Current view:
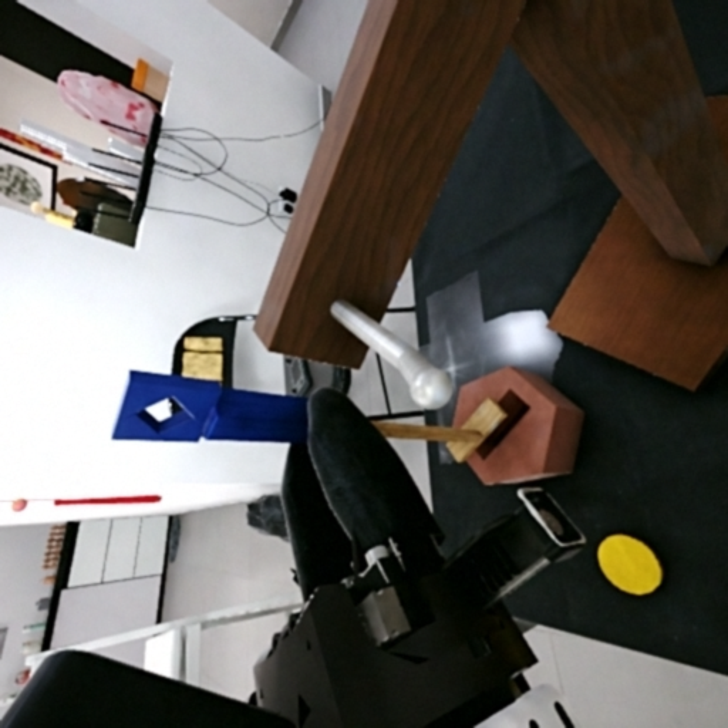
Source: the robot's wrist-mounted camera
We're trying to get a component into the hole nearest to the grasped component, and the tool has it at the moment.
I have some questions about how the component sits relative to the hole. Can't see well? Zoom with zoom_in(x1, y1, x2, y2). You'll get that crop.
zoom_in(250, 280, 610, 640)
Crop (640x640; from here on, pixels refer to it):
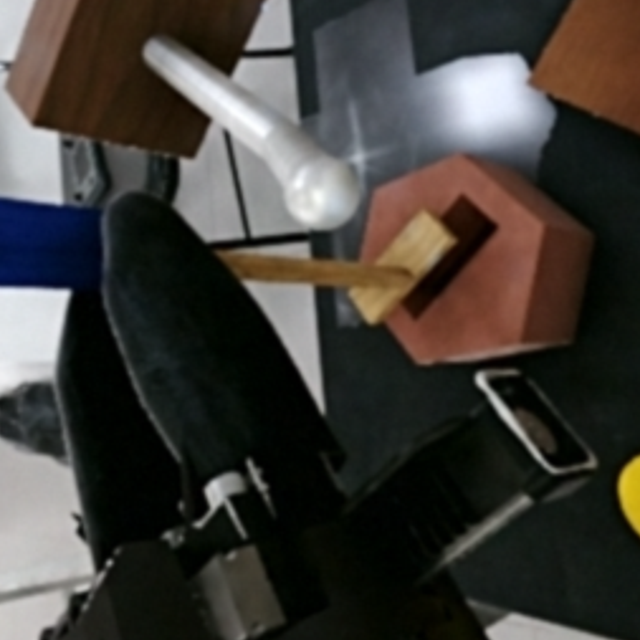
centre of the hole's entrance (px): x=438, y=257
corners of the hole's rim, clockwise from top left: x=462, y=192, x=499, y=226, x=415, y=321, x=385, y=284
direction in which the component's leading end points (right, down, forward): [0.77, 0.16, 0.61]
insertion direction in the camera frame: [0.77, 0.17, 0.61]
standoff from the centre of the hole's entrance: 19.1 mm
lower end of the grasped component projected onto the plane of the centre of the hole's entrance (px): x=433, y=271
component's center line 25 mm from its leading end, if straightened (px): x=360, y=264

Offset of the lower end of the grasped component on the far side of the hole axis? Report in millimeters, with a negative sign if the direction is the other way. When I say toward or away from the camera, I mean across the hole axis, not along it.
1.5

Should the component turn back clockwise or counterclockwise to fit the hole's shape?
counterclockwise

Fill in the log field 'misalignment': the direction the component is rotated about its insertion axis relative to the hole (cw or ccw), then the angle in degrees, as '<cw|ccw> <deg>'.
cw 3

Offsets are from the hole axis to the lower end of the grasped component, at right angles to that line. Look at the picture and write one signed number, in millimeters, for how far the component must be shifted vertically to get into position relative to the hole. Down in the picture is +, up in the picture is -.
-5.2 mm

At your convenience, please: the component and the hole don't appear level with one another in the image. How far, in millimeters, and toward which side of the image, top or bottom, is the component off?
Toward the bottom, 5.2 mm
